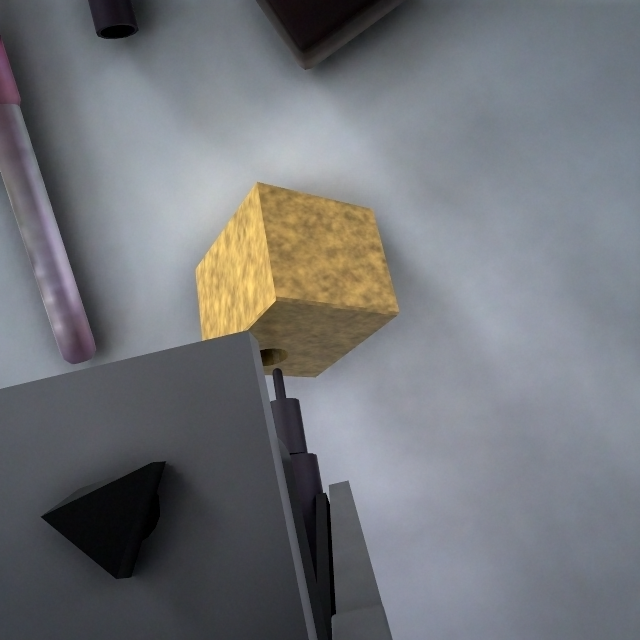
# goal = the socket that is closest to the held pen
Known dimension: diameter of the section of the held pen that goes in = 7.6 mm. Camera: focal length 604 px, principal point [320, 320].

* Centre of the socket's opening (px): [267, 357]
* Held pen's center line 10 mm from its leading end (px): [283, 411]
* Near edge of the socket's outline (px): [265, 349]
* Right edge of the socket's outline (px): [288, 354]
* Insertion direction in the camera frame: [-0.17, -0.89, 0.43]

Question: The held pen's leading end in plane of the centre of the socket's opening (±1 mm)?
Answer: No
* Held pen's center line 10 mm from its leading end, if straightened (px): [283, 410]
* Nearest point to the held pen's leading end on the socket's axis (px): [268, 369]
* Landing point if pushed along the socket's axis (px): [274, 356]

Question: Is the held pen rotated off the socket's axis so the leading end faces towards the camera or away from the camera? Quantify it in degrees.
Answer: Towards, 2.0°

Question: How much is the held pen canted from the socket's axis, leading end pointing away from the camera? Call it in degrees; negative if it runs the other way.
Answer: -2.0

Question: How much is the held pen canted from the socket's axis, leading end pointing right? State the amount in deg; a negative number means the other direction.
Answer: 0.0
